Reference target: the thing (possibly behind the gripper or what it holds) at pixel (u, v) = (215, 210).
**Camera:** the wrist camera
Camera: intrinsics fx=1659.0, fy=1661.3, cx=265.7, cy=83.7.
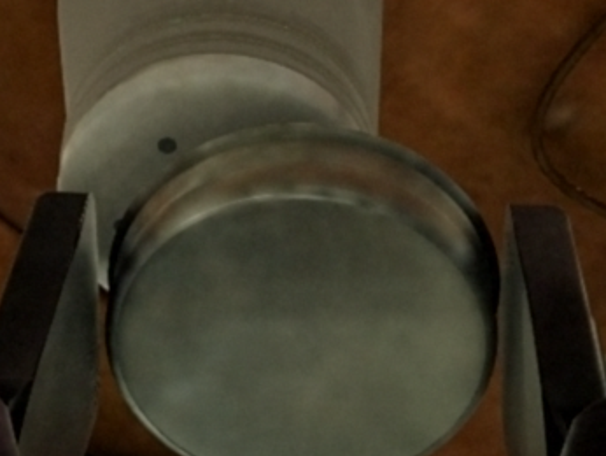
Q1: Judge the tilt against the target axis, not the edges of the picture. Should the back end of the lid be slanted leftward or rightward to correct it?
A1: It should be slanted rightward.

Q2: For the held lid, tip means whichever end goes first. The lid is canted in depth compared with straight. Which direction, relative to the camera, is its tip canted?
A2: Away from the camera

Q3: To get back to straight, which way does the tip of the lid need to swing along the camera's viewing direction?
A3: Toward the camera

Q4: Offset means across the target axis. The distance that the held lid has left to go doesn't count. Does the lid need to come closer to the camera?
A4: No.

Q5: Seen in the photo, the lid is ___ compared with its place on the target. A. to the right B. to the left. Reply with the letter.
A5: A

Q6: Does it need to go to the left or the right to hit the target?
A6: left
